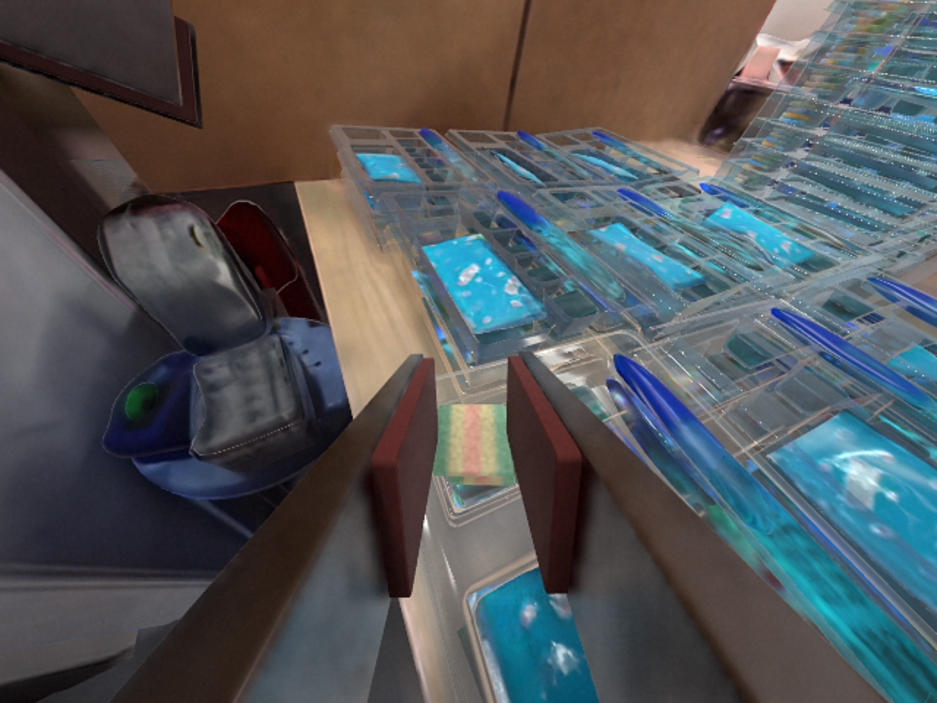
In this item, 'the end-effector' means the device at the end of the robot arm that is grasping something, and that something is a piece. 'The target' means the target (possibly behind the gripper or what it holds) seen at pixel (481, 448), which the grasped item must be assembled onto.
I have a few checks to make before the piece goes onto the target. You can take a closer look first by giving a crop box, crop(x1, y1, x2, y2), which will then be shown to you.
crop(380, 380, 550, 550)
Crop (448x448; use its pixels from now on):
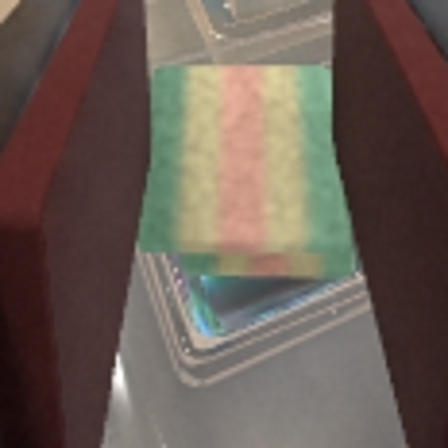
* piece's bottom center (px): (242, 157)
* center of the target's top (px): (266, 180)
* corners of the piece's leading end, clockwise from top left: (154, 78), (329, 78), (349, 256), (135, 255)
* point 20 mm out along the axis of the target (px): (293, 109)
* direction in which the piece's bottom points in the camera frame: [0.01, 0.76, 0.65]
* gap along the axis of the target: 14.1 mm
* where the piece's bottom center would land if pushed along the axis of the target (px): (228, 203)
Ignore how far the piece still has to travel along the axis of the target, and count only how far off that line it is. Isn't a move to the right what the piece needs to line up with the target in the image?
Yes
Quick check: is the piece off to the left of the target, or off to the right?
It's off to the left.
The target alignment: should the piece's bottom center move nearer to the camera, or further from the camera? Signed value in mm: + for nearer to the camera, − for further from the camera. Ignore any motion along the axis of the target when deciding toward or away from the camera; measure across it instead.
-4.4
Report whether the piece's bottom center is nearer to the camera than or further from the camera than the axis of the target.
nearer
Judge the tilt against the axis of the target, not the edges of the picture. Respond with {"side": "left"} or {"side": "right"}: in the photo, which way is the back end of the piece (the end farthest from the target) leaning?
{"side": "left"}
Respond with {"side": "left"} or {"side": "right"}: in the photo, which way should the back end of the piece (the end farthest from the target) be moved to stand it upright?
{"side": "right"}
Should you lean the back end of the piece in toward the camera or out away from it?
toward
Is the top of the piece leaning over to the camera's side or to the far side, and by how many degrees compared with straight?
To the far side, 7 degrees.
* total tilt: 12°
